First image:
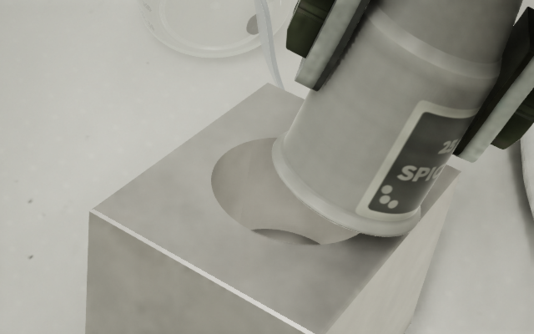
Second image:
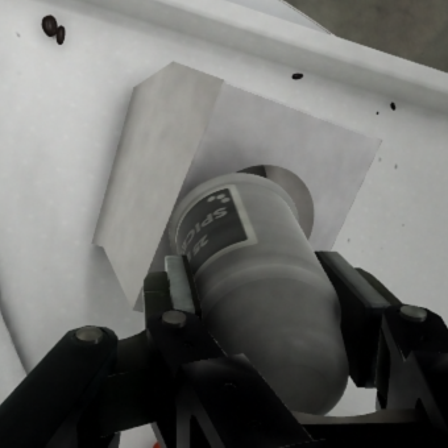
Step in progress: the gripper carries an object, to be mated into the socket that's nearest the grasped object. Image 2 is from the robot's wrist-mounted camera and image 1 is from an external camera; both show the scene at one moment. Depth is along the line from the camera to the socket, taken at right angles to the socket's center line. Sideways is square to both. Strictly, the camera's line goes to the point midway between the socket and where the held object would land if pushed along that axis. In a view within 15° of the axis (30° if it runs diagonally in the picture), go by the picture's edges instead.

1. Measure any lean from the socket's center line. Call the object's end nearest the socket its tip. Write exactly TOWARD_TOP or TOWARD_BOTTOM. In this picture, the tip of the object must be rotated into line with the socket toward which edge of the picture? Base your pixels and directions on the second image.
TOWARD_BOTTOM
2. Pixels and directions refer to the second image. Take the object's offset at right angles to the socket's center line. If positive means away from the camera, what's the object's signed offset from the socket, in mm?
-12.3 mm
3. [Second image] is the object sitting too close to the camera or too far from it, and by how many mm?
too close to the camera, 12.3 mm
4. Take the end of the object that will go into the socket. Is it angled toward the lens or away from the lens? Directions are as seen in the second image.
Away from the lens
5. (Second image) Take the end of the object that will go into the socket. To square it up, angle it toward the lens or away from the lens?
Toward the lens
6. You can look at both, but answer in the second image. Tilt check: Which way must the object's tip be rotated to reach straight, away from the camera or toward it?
The tip must be rotated 6° toward the camera.
